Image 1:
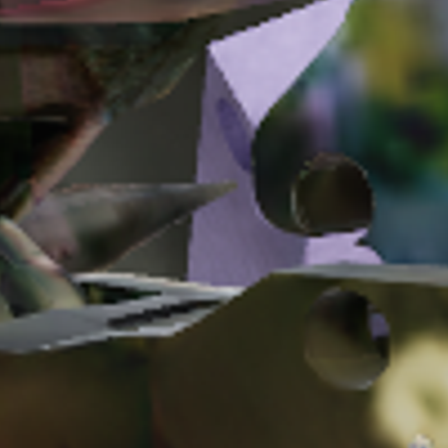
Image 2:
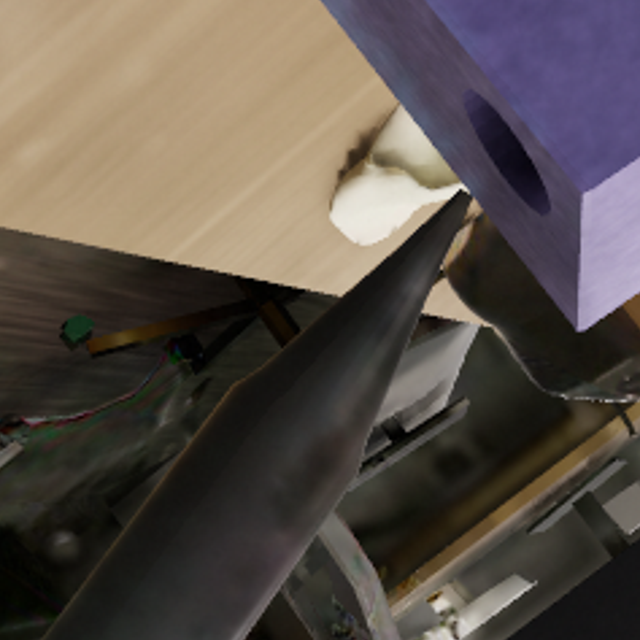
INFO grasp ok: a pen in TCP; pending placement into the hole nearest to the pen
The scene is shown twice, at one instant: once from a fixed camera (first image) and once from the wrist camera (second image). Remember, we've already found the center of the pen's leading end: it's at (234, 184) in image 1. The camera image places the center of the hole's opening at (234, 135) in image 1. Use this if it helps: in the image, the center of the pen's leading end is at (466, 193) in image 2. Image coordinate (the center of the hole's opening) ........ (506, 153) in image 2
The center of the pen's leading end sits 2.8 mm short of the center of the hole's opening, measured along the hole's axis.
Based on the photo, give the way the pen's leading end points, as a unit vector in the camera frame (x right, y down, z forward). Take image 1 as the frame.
[0.90, -0.24, 0.36]

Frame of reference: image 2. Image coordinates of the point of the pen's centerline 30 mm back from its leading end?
(217, 539)

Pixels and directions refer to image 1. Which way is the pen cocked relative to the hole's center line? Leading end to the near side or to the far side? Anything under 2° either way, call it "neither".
Far side

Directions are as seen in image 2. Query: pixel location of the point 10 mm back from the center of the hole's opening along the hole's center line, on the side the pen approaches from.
(386, 233)

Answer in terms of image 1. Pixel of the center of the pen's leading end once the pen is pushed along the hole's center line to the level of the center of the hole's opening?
(254, 176)

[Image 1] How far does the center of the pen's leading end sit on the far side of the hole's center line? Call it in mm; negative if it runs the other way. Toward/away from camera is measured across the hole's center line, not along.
-1.1

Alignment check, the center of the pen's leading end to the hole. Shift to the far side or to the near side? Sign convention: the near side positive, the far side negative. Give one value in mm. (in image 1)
-1.1

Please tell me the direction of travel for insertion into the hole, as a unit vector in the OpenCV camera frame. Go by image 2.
[0.81, -0.56, 0.17]

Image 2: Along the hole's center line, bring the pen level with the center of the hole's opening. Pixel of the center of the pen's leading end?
(497, 172)

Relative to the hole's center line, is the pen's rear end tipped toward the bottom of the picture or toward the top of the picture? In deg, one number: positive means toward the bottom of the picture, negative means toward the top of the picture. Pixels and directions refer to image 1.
-5

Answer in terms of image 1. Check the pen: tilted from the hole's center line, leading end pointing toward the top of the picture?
No

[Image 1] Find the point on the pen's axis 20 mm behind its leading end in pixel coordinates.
(100, 224)

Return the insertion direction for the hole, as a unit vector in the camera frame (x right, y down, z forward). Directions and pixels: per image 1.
[0.93, -0.36, 0.03]

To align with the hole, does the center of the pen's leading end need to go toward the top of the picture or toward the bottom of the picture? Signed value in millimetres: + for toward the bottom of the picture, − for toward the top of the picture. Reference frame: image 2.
-0.8

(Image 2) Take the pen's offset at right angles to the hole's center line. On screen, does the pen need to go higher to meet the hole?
Yes
